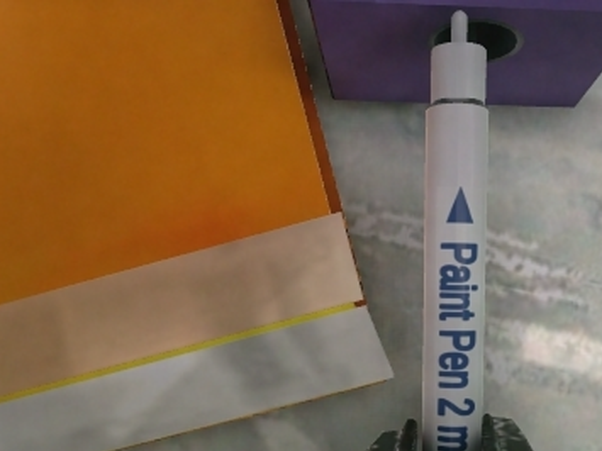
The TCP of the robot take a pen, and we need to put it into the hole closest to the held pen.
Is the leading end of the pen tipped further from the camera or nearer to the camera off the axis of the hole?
Nearer
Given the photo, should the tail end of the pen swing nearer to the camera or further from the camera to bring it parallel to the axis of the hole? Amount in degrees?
Nearer, 6.8 deg
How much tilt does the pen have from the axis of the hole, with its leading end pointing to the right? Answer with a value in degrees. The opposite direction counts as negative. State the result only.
0.3
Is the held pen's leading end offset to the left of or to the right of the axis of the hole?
Left
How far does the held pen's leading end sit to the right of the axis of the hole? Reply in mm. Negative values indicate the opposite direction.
-2.5
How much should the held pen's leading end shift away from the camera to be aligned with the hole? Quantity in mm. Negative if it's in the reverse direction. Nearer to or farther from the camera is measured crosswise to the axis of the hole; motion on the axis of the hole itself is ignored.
11.8
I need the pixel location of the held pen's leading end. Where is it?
(459, 11)
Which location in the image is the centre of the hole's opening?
(475, 43)
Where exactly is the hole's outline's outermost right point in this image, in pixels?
(517, 42)
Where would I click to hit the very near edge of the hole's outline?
(476, 22)
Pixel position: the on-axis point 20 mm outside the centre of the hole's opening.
(473, 164)
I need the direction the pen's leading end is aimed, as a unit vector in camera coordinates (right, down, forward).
[0.01, -1.00, -0.10]
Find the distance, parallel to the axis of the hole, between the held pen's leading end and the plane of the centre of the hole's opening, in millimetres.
0.9 mm
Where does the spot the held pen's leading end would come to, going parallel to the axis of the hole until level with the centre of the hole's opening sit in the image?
(459, 5)
